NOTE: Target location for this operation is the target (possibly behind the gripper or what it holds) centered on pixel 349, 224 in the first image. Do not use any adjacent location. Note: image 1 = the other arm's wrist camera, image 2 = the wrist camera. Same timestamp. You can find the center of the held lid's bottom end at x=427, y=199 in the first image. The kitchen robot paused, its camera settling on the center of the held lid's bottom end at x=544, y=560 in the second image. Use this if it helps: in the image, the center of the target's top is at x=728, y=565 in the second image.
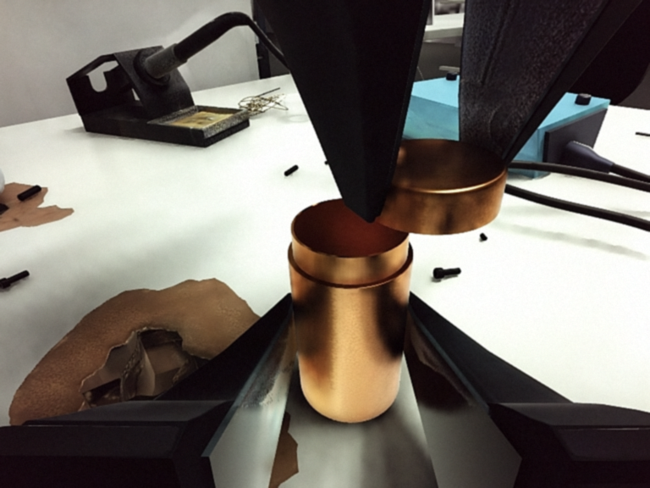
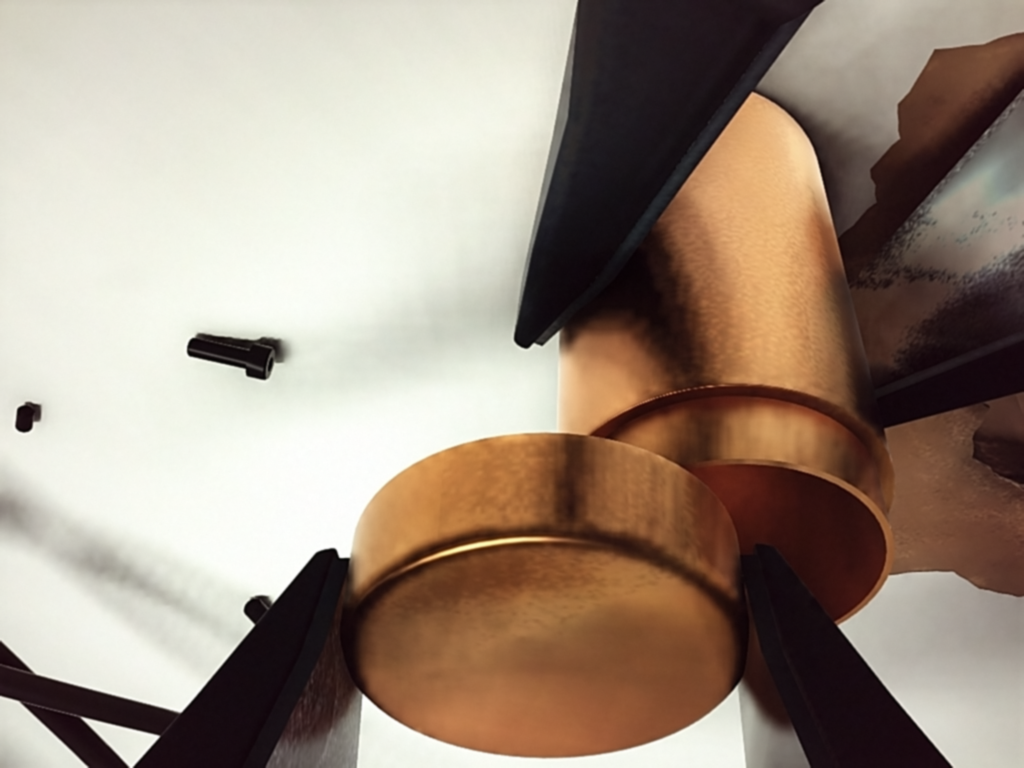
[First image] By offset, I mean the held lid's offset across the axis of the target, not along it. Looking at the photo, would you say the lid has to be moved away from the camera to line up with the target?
No
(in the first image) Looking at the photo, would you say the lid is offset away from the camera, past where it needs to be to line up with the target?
Yes
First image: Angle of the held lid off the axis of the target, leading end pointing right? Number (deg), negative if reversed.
1
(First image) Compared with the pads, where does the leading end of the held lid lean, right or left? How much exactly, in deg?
0°
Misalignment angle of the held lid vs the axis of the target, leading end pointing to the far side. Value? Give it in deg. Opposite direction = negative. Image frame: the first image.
1
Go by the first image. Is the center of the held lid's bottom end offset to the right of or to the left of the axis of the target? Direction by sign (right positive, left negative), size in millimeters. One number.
18.9
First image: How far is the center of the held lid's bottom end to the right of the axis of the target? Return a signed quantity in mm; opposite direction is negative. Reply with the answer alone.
18.9
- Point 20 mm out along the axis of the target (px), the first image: x=349, y=148
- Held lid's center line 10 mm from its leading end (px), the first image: x=431, y=161
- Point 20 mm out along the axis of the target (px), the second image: x=749, y=761
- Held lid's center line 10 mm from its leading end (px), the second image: x=544, y=661
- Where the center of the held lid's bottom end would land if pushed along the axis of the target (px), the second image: x=546, y=506
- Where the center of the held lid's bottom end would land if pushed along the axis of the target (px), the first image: x=424, y=221
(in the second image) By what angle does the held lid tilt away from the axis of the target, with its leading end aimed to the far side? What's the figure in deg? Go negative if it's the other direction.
0
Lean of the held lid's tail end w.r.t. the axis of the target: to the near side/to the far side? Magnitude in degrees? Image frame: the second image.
0°
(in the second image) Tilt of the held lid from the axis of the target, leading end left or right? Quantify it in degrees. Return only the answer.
1° left
